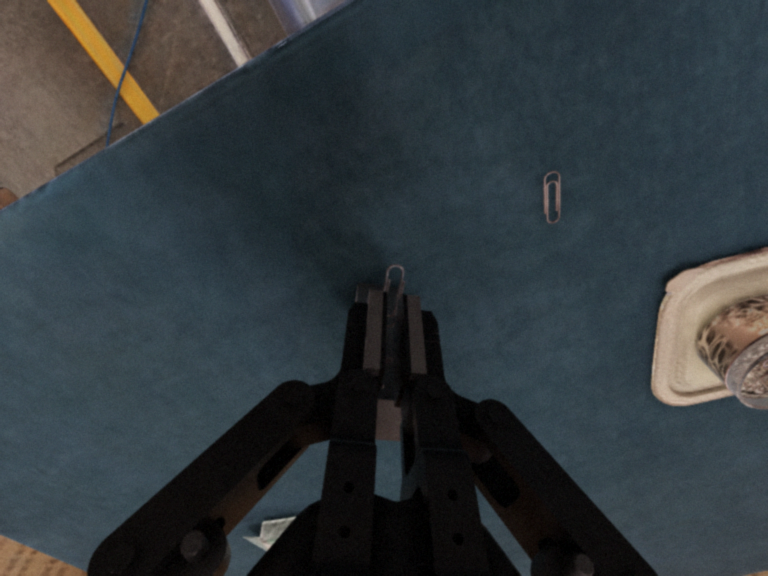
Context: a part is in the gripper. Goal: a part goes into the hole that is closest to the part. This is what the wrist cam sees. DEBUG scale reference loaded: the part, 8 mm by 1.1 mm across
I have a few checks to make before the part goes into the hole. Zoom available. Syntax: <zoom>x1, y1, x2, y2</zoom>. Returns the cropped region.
<zoom>320, 240, 470, 390</zoom>
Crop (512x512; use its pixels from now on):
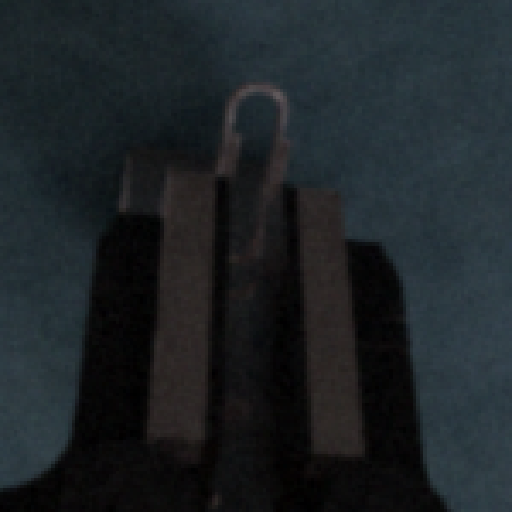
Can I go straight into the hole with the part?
No. Swing the part's tail end 2° right and 8° toward the camera, pivoting on its leading end. Move the part 2.1 mm away from the camera. Then push it straight in.
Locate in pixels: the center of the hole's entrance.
(204, 405)
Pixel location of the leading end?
(228, 300)
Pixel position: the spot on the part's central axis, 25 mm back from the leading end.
(261, 109)
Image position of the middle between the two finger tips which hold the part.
(239, 278)
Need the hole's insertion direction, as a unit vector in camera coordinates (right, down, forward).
[-0.17, 0.82, 0.54]
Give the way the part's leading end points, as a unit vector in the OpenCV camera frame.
[-0.15, 0.90, 0.42]
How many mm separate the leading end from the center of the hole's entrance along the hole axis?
19.5 mm
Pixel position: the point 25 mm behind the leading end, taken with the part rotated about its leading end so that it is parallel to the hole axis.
(267, 125)
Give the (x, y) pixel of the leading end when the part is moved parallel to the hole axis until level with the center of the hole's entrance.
(201, 416)
